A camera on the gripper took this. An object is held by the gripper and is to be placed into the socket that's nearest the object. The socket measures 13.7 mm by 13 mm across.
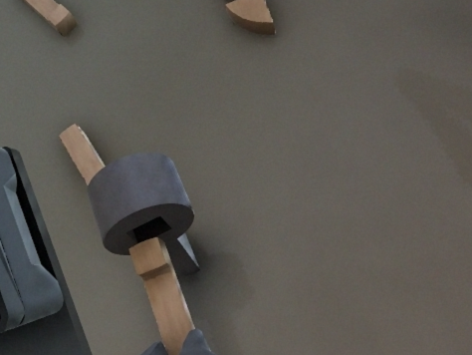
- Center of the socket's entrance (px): (149, 230)
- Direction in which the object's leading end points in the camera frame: [-0.28, -0.89, 0.36]
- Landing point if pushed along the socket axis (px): (144, 237)
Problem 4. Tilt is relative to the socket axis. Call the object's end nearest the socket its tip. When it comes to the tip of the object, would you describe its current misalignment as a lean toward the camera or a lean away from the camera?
Toward
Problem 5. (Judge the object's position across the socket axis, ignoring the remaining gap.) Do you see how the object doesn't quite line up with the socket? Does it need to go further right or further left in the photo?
It needs to go further right.
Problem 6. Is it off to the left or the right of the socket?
left
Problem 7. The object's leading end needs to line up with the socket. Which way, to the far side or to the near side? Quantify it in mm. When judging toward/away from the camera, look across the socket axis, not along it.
3.9 mm to the near side
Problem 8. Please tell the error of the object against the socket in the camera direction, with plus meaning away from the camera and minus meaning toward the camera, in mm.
+3.9 mm
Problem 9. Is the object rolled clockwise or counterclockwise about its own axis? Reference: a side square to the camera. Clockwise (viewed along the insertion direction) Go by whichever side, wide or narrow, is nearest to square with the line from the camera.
Counterclockwise
